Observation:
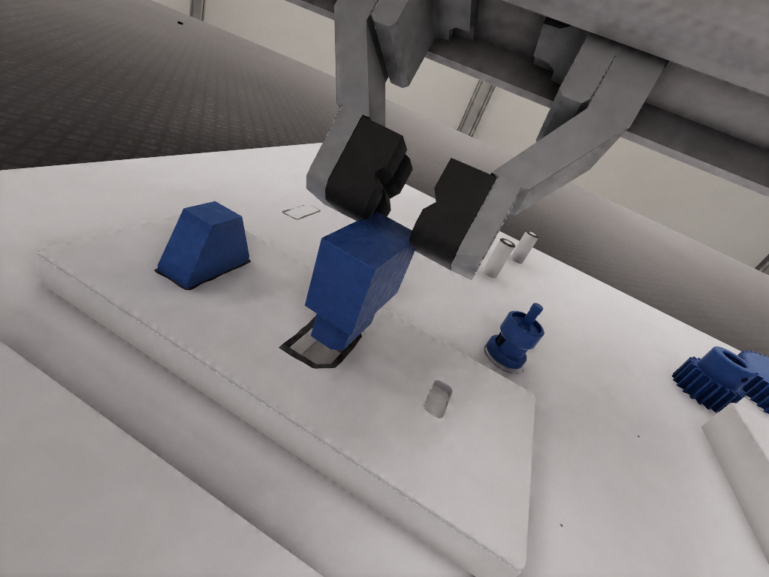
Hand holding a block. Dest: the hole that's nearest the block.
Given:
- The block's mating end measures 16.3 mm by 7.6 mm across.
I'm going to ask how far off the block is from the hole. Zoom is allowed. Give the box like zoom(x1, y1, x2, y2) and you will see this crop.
zoom(210, 230, 440, 460)
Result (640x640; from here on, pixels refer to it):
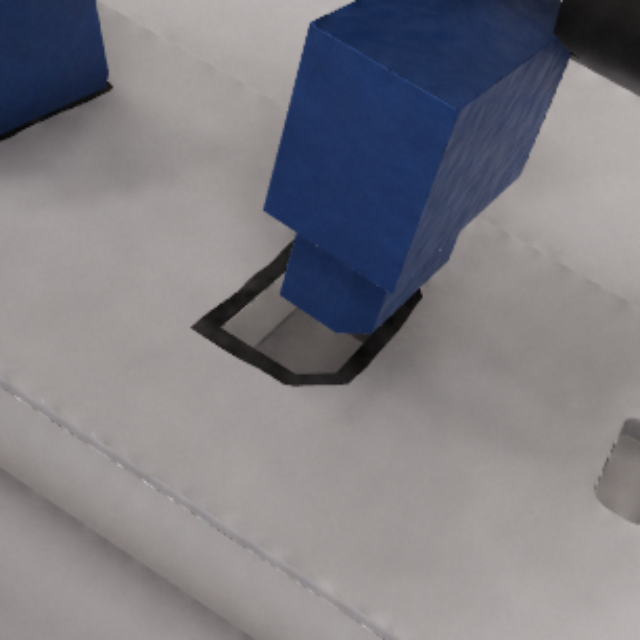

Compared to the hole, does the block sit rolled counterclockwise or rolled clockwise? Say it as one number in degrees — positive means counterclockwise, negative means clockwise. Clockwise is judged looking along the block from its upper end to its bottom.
-4

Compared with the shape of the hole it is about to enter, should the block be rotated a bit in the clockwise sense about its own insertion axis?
No

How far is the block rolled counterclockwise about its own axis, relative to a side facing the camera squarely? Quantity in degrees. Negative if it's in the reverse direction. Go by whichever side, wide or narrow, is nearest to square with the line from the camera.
-21

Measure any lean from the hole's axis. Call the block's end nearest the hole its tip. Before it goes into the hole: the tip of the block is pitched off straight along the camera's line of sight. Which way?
Away from the lens

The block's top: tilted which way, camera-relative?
Toward the camera.

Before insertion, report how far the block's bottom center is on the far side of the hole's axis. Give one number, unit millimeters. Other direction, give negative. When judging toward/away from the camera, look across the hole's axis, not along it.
-0.2

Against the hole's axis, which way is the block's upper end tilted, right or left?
Left
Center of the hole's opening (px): (327, 301)
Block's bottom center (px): (374, 271)
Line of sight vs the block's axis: 49 degrees
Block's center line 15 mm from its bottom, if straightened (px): (432, 124)
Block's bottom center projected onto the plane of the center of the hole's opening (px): (358, 313)
